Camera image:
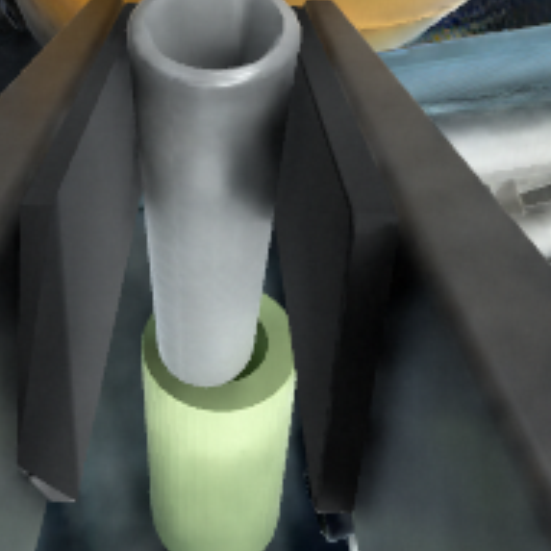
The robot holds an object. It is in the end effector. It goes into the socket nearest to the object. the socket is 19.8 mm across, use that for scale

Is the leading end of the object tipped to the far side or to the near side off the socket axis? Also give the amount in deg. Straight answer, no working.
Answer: 15 degrees to the far side

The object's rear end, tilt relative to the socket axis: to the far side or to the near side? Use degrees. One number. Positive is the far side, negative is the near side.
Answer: -15

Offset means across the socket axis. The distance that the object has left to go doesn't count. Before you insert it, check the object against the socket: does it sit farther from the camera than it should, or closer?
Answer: Closer

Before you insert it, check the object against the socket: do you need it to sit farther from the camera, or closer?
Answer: Farther

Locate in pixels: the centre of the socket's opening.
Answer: (220, 339)

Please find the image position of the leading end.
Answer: (205, 339)

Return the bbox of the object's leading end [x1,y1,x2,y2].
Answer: [157, 294, 253, 388]

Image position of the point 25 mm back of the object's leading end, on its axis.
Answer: (207, 276)

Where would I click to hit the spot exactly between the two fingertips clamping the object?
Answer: (210, 97)

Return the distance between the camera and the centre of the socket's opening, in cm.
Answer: 14.4 cm

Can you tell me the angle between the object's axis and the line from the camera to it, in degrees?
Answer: 23

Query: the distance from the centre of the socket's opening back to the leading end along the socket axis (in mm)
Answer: 5.2

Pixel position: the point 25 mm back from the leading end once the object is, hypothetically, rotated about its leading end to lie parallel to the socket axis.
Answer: (206, 246)

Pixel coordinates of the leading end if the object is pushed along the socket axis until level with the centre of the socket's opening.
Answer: (205, 356)
